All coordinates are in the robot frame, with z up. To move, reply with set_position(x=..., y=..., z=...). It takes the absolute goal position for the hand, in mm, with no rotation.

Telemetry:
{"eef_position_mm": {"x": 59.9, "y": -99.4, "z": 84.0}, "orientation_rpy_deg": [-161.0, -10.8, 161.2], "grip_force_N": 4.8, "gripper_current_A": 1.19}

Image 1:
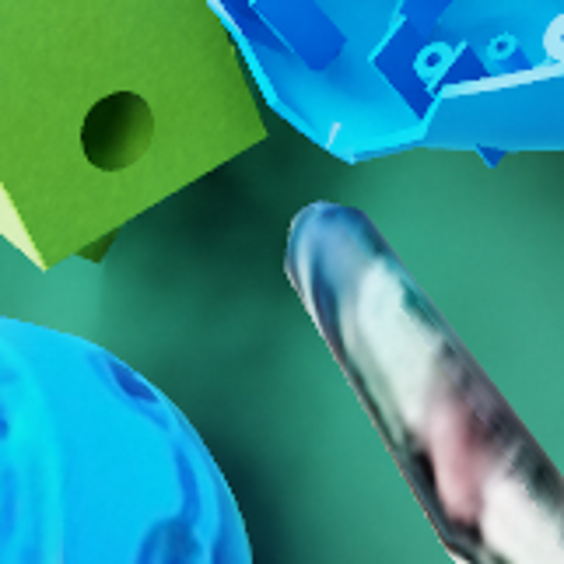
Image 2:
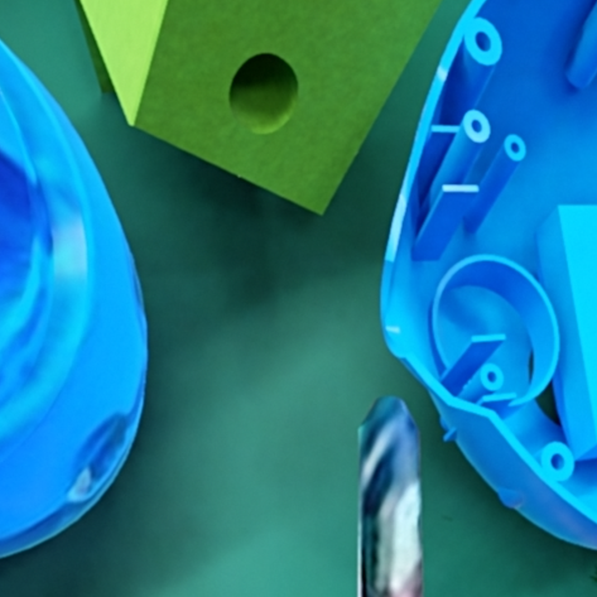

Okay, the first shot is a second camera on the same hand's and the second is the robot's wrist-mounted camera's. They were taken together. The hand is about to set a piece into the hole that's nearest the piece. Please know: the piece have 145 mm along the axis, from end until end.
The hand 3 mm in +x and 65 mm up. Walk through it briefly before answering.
Now at {"x": 59.9, "y": -99.4, "z": 84.0}
Move by {"x": 3.0, "y": 0.0, "z": 65.0}
x: 59.9 + 3.0 = 62.9
y: -99.4 + 0.0 = -99.4
z: 84.0 + 65.0 = 149.0
Answer: set_position(x=62.9, y=-99.4, z=149.0)
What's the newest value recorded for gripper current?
1.19 A
